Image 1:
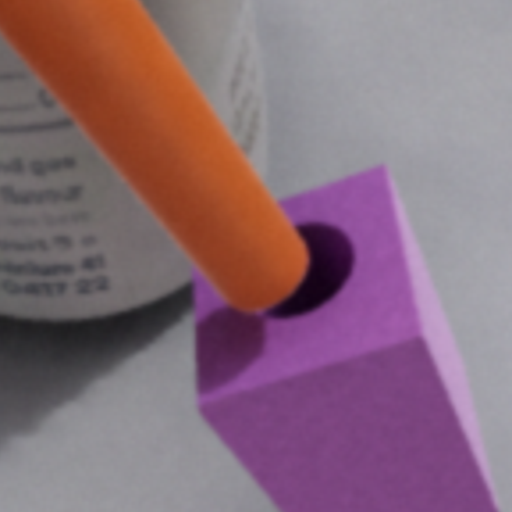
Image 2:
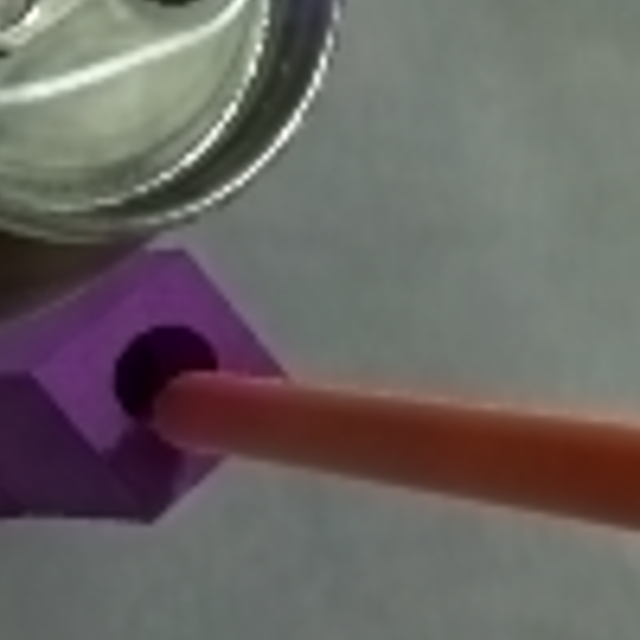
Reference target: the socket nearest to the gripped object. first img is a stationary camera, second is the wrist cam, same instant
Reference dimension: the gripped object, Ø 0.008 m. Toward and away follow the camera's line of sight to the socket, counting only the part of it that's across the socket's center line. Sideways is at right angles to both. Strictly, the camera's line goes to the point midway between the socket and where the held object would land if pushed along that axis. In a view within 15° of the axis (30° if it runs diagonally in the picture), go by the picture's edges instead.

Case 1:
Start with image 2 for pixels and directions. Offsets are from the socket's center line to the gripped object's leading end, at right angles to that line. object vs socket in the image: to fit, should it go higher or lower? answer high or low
high
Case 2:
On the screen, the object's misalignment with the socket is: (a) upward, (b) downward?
(b) downward
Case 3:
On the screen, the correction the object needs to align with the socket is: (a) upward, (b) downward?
(a) upward
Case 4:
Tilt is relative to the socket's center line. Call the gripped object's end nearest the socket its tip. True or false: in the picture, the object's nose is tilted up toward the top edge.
True
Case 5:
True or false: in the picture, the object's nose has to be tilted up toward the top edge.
False
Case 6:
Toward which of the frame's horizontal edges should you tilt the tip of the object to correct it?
Toward the bottom edge
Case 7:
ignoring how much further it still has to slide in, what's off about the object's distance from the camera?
it's too far
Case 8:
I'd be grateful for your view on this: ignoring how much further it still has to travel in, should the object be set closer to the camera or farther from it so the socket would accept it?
closer
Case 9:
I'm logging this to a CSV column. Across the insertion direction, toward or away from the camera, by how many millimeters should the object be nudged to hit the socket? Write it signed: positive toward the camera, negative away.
1
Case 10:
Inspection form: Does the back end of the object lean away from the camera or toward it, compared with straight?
The back end leans 5° toward the camera.
